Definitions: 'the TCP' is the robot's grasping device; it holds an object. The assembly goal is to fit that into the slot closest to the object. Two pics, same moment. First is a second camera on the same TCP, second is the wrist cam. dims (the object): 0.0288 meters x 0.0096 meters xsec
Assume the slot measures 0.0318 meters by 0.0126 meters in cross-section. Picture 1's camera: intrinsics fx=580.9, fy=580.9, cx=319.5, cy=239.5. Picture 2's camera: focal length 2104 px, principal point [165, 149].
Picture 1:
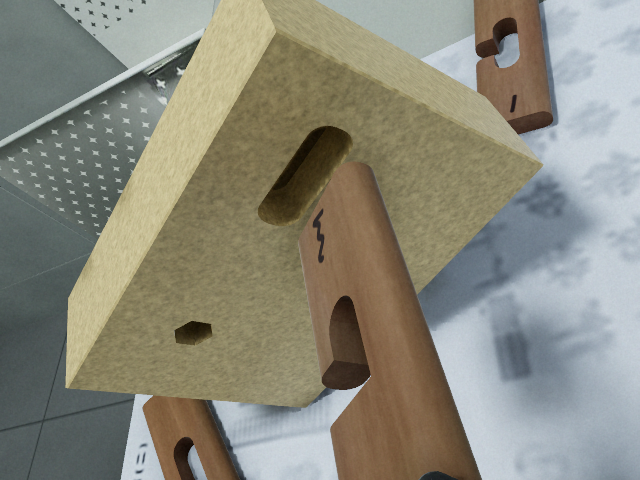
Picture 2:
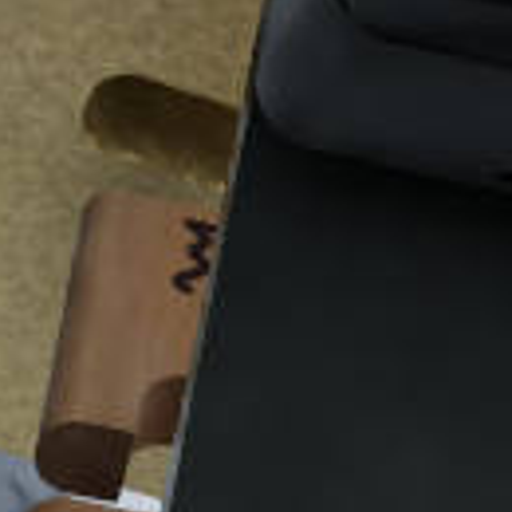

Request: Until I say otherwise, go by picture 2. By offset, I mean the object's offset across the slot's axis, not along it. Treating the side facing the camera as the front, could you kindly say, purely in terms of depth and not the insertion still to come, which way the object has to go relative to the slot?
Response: Toward the front

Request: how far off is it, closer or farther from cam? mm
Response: farther, 5 mm

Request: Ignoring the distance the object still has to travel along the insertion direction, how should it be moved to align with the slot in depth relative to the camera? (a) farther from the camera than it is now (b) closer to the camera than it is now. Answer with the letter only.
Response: b

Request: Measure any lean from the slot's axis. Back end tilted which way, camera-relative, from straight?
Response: Toward the camera.

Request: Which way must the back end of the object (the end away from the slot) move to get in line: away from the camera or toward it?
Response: Away from the camera

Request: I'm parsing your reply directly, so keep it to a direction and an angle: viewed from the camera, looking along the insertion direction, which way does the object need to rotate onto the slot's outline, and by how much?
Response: clockwise 9°

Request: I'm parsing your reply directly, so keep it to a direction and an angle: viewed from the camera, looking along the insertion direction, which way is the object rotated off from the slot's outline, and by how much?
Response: counterclockwise 9°
